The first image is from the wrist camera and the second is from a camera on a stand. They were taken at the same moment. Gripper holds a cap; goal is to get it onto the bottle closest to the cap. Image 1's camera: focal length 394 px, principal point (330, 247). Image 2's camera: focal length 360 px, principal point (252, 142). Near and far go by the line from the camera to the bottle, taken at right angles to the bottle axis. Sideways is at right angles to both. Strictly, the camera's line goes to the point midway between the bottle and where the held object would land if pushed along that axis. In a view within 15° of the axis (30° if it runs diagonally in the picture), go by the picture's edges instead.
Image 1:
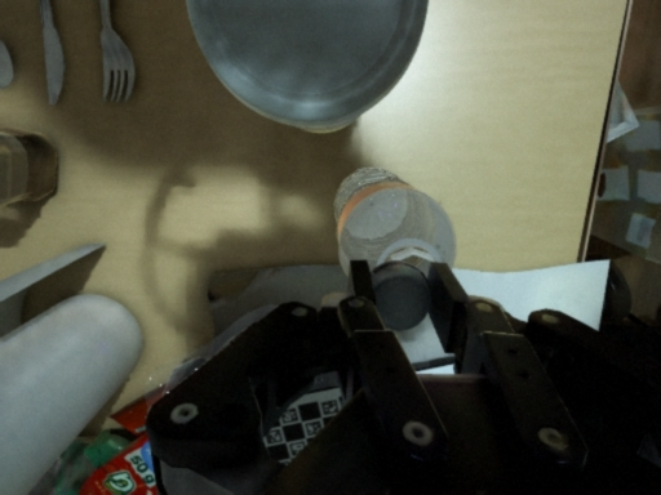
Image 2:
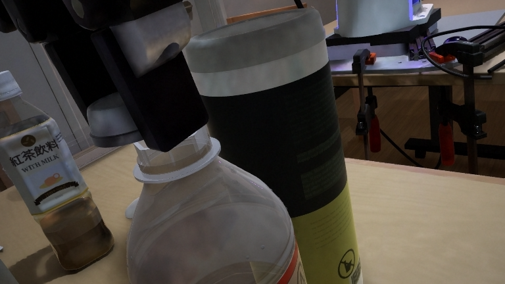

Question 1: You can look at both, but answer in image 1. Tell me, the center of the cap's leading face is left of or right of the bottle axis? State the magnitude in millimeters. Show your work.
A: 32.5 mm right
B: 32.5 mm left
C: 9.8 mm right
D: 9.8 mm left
Leading end at (395, 293), bottle at (413, 278)
Gap along the axis ≈ 3.9 mm
Pushed straight on, it lands at (394, 289)
Its miss has a component of 22.3 px left
Scale that way ≈ 2.27 px/mm
Offset = 22.3 / 2.27 = 9.8 mm
Answer: D

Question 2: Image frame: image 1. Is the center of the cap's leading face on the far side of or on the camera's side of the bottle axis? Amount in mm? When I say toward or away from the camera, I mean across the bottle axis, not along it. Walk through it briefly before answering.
Image 1: leading end at (395, 293), bottle at (413, 278)
Image 2: leading end at (138, 127), bottle at (168, 132)
Let g be the gap along the axis, d the offset away from image 1's camera, and s the offset to the right in image 1
s ≈ -9.8 mm
In image 1 it looks 2.0 mm out along the axis: 0.4 g + 0.92 d + 0.06 s = 2.0
In image 2 it looks 5.0 mm out along the axis: 0.95 g - 0.27 d - 0.16 s = 5.0
Solving: g = 3.9 mm, d = 1.1 mm
Answer: far side, 1.1 mm
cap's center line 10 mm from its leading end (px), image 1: (399, 302)
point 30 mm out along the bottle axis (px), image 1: (429, 306)
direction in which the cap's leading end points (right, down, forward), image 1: [-0.01, -0.26, 0.97]
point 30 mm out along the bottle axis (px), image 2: (136, 45)
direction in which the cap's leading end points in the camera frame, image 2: [0.22, 0.89, 0.39]
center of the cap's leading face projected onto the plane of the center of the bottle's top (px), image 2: (142, 138)
